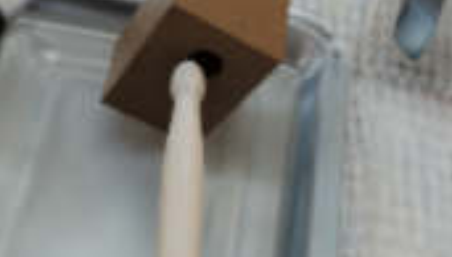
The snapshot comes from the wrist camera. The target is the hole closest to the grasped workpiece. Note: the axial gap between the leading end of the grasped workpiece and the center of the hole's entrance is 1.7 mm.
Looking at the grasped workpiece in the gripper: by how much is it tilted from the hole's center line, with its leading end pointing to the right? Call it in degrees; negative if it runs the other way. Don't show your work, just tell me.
-6
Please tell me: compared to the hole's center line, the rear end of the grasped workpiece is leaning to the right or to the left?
Right
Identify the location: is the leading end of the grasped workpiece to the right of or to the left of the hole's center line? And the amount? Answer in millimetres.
6.2 mm left
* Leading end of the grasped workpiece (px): [189, 64]
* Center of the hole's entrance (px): [205, 63]
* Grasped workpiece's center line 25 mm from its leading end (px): [186, 115]
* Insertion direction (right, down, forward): [0.14, -0.88, 0.46]
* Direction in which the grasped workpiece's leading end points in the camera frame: [0.04, -0.90, 0.44]
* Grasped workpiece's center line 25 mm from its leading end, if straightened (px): [179, 114]
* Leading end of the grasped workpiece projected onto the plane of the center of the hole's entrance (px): [189, 61]
